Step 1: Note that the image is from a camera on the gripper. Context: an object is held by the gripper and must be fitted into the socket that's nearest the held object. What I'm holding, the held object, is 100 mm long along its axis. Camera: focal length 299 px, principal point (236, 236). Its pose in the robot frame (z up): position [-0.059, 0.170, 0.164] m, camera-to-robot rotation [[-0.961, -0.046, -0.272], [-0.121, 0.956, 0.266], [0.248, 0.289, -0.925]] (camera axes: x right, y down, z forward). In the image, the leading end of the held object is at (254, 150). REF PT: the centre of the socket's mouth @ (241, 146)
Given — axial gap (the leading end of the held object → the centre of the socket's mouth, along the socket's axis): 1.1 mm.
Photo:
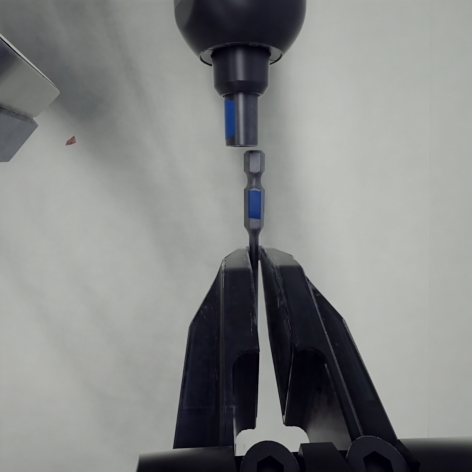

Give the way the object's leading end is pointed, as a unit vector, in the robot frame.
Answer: [0.12, -0.99, -0.06]

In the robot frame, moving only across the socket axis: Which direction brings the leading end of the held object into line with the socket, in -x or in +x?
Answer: +x

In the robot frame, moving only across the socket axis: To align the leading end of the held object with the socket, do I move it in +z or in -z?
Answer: +z

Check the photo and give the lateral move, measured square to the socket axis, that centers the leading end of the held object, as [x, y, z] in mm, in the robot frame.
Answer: [5.5, 0.5, 4.7]
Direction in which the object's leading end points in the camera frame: [-0.01, -0.97, -0.24]
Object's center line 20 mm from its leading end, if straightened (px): (254, 210)
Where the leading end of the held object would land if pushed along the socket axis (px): (254, 146)
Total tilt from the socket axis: 1.4 degrees
